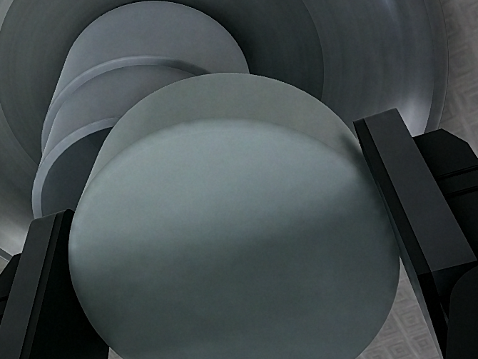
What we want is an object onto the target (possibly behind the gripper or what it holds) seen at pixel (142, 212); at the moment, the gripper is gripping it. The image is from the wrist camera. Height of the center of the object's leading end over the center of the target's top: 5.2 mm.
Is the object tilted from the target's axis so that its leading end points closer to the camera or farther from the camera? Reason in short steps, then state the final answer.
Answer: Leading end at [228, 204]
20 mm back along its center line: [227, 265]
If it were straight, that would be at [233, 281]
The difference has a component of 14.5 px closer to the camera
At about 4.67 px/mm, that's 14.5 / 4.67 = 3.1 mm
Its back end leans asin(3.1 / 20) = 9° that way, so its leading end points farther from the camera
Answer: farther
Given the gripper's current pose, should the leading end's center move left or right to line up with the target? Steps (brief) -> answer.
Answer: Leading end at [228, 204], target at [142, 212]
Gap along the axis ≈ 5.2 mm
Pushed straight on, it lands at [226, 187]
Its miss has a component of 83.5 px right
Scale that way ≈ 5.14 px/mm
Offset = 83.5 / 5.14 = 16.2 mm
Answer: left
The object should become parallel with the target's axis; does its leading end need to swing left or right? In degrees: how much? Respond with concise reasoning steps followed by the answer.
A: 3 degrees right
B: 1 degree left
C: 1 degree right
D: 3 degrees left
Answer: Leading end at [228, 204]
20 mm back along its center line: [227, 265]
If it were straight, that would be at [233, 281]
The difference has a component of 6.1 px left
At about 6.32 px/mm, that's 6.1 / 6.32 = 1.0 mm
Its back end leans asin(1.0 / 20) = 3° that way, so its leading end points right
Answer: D
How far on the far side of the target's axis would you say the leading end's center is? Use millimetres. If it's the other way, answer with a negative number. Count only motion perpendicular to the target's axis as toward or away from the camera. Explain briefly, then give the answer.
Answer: Leading end at [228, 204], target at [142, 212]
Gap along the axis ≈ 5.2 mm
Pushed straight on, it lands at [226, 187]
Its miss has a component of 27.8 px closer to the camera
Scale that way ≈ 4.08 px/mm
Offset = 27.8 / 4.08 = 6.8 mm
Answer: -6.8
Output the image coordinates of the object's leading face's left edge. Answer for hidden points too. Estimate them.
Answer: [91, 196]
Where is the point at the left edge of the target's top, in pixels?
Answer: [31, 208]
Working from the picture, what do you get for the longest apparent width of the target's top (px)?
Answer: 227 px
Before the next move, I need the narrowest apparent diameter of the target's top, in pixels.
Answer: 176 px
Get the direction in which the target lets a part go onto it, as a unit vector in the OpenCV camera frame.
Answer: [0.10, -0.50, 0.86]
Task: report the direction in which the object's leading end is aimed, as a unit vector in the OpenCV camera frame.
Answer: [0.15, -0.36, 0.92]
